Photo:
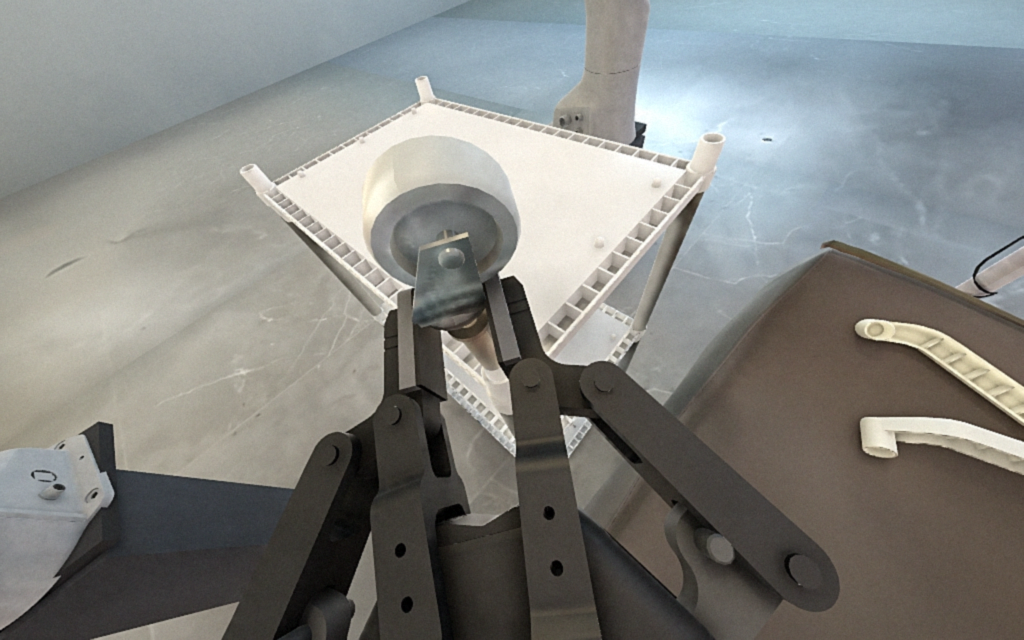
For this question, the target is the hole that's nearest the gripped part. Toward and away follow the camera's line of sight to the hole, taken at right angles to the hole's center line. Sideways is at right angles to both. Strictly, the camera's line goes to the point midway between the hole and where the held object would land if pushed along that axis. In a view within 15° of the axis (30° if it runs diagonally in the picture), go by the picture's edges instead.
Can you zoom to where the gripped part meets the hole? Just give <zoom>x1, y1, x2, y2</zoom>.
<zoom>460, 300, 570, 410</zoom>
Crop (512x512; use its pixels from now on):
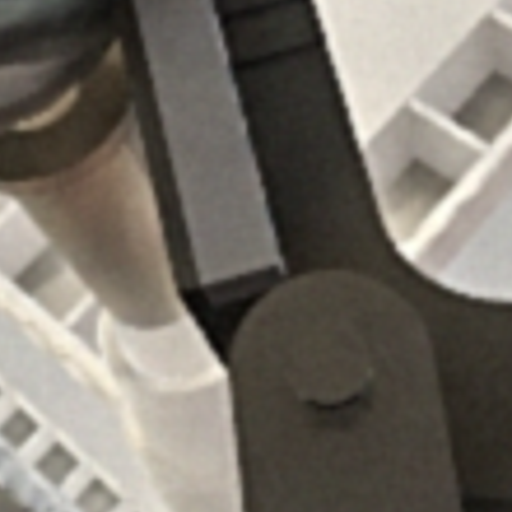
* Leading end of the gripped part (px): (158, 282)
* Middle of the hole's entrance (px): (178, 317)
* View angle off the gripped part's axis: 22°
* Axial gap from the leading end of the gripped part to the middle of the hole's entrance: 3.0 mm
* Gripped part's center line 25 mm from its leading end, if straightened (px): (112, 177)
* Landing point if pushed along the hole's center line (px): (162, 293)

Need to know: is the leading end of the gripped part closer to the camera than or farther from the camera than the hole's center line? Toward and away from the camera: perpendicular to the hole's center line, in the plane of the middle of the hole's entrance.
Farther

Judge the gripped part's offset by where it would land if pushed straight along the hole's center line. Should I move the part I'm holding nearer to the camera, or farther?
I should move it nearer.

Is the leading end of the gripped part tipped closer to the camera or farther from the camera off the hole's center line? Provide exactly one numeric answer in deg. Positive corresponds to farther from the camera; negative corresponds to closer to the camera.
7

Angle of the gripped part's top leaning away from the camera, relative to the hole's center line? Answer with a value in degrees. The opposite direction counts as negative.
-7

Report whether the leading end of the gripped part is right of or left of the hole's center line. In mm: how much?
0.6 mm left
